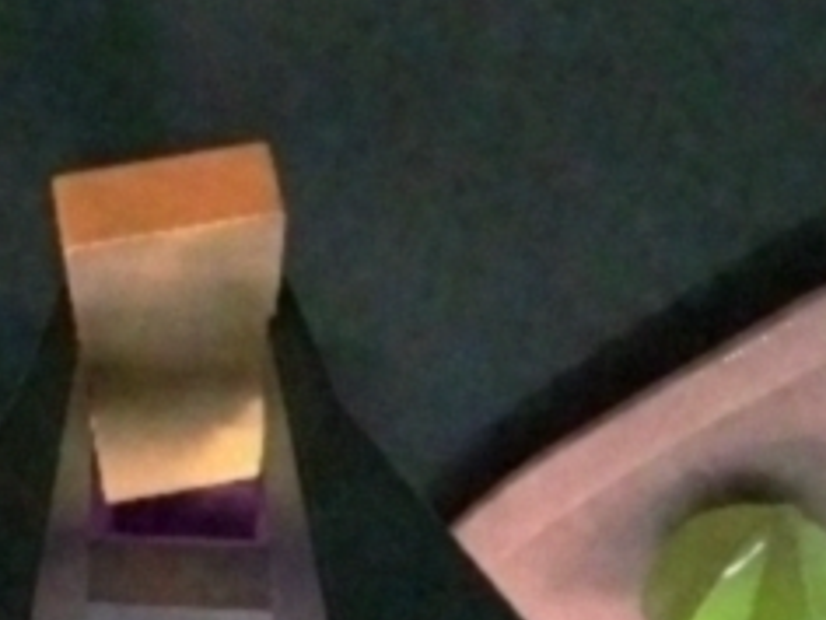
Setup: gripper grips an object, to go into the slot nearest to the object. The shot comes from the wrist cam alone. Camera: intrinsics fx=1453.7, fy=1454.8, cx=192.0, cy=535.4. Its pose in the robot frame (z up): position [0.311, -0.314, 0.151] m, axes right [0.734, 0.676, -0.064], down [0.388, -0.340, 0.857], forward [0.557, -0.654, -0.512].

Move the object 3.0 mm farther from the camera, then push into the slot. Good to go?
Not yet. Tilt the object's back end 11° farther from the camera, pivoting on its leading end. Turn it 14° clockwise, as seen from its back end. Then make that move, and guide it straight in.
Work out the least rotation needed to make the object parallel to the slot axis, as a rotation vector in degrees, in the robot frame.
[-8, -7, 1]
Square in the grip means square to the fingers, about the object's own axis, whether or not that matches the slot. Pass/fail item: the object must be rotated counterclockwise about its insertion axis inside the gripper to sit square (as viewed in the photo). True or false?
False
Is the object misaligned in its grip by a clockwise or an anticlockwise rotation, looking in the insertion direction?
Anticlockwise
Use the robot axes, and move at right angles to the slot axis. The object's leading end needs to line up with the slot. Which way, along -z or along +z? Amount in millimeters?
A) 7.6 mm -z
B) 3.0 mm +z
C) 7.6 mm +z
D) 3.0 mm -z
D
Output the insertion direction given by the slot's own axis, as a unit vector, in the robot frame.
[0.69, -0.72, 0.00]
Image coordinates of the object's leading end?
(177, 462)
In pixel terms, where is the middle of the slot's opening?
(181, 509)
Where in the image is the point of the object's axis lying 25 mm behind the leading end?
(175, 393)
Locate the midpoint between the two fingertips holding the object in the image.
(181, 314)
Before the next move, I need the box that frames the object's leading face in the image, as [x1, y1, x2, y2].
[96, 422, 259, 504]
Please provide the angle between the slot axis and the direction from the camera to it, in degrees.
32
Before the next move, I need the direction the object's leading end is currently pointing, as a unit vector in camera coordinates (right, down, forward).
[0.00, 0.34, 0.94]
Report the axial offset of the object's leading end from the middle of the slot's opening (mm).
18.6
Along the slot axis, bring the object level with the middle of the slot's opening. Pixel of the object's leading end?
(180, 524)
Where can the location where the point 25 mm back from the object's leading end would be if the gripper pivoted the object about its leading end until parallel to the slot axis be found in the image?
(172, 365)
